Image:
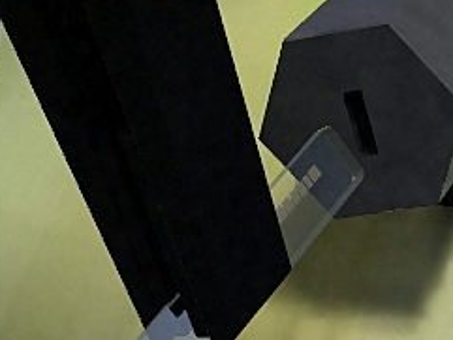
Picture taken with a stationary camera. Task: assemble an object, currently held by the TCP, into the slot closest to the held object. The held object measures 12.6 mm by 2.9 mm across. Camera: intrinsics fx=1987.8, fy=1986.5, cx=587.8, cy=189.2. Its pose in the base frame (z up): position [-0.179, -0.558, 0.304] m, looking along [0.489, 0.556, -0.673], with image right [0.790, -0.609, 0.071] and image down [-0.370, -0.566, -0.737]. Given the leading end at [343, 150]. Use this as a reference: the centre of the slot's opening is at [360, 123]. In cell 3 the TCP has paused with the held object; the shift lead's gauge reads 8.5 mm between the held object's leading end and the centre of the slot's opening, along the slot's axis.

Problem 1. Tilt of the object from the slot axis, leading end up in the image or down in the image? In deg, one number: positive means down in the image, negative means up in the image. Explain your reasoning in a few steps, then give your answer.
Leading end at [343, 150]
50 mm back along its center line: [221, 296]
If it were straight, that would be at [255, 252]
The difference has a component of 50.8 px down in the image
At about 5.29 px/mm, that's 50.8 / 5.29 = 9.6 mm
Its back end leans asin(9.6 / 50) = 11° that way, so its leading end points up in the image
So: -11

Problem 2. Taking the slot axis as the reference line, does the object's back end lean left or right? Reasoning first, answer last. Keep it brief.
Leading end at [343, 150]
50 mm back along its center line: [221, 296]
If it were straight, that would be at [255, 252]
The difference has a component of 40.8 px left
At about 5.53 px/mm, that's 40.8 / 5.53 = 7.4 mm
Its back end leans asin(7.4 / 50) = 9° that way, so its leading end points right
So: left

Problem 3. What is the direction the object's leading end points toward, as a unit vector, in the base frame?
[0.84, 0.54, -0.12]

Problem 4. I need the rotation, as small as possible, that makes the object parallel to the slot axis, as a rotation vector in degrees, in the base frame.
[-6, 11, 6]

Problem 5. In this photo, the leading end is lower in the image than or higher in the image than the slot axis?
lower

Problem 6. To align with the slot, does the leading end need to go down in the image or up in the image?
up

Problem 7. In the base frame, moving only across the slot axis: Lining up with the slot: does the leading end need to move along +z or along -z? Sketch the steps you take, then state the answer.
Move right ≈ 1.1 mm, along [0.67, -0.73, 0.13]
Move down in the image ≈ -2.7 mm, along [-0.16, -0.32, -0.93]
z: 1.1 × 0.13 + -2.7 × -0.93 = 2.7 mm
So: +z

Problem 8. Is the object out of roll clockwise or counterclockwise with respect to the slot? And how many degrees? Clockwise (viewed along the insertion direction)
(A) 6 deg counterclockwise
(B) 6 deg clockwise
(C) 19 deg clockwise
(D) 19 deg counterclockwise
D

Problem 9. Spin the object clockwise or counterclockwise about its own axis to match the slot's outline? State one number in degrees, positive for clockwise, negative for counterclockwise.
19

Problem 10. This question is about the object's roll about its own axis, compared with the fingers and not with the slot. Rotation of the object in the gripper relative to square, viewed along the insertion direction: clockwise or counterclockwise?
Counterclockwise
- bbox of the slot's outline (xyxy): [342, 89, 378, 157]
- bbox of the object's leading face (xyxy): [319, 122, 366, 178]
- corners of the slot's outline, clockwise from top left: [342, 92], [361, 89], [378, 154], [360, 157]
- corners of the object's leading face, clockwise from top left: [319, 128], [329, 122], [366, 173], [356, 178]
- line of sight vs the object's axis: 41 deg
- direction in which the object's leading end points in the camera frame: [0.33, -0.52, 0.79]
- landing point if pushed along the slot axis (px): [355, 135]
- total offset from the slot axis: 2.9 mm
